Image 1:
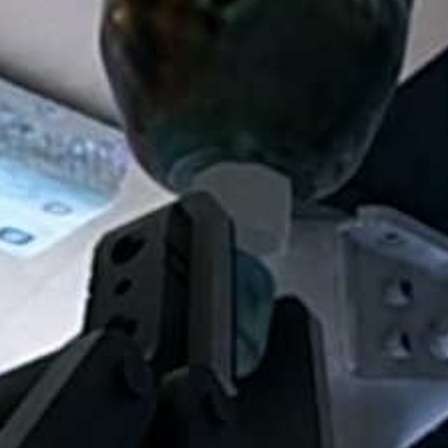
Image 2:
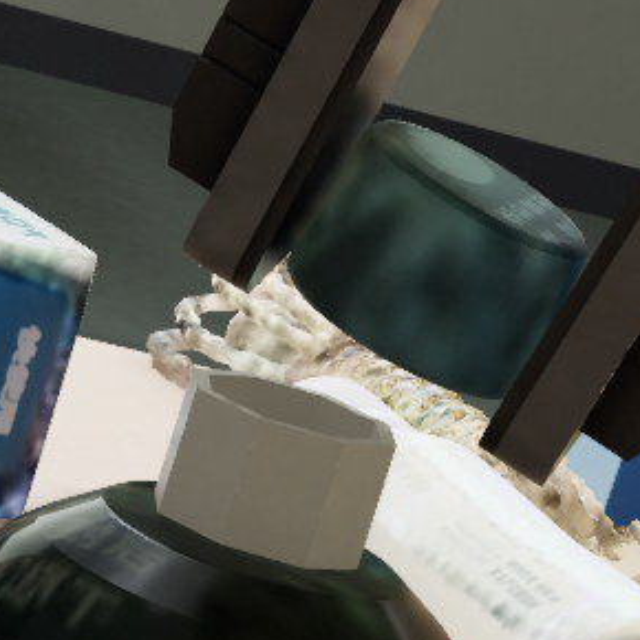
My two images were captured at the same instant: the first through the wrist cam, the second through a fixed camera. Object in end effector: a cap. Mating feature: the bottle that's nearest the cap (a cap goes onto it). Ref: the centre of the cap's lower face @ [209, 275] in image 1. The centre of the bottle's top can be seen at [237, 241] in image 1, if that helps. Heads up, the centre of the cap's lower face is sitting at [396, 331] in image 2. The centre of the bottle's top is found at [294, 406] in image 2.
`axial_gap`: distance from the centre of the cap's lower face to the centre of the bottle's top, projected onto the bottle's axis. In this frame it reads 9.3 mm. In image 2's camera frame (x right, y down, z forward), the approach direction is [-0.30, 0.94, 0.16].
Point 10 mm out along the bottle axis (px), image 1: [233, 291]
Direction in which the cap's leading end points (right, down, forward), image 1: [0.15, -0.76, 0.64]
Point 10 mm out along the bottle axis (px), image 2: [328, 300]
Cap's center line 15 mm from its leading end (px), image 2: [480, 188]
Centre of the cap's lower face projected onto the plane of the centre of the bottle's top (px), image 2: [364, 429]
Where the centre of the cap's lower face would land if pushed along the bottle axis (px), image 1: [214, 229]
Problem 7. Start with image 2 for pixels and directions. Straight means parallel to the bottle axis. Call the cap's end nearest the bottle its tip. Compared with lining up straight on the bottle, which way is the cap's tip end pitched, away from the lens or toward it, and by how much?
Away from the lens, 4°
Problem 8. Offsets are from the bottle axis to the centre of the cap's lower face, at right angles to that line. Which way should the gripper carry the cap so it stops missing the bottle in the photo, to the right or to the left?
It should carry it to the left.
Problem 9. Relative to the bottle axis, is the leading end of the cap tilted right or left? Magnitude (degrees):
Left, 12°
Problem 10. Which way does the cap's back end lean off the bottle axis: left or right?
Right
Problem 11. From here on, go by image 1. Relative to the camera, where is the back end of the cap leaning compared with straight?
Toward the camera
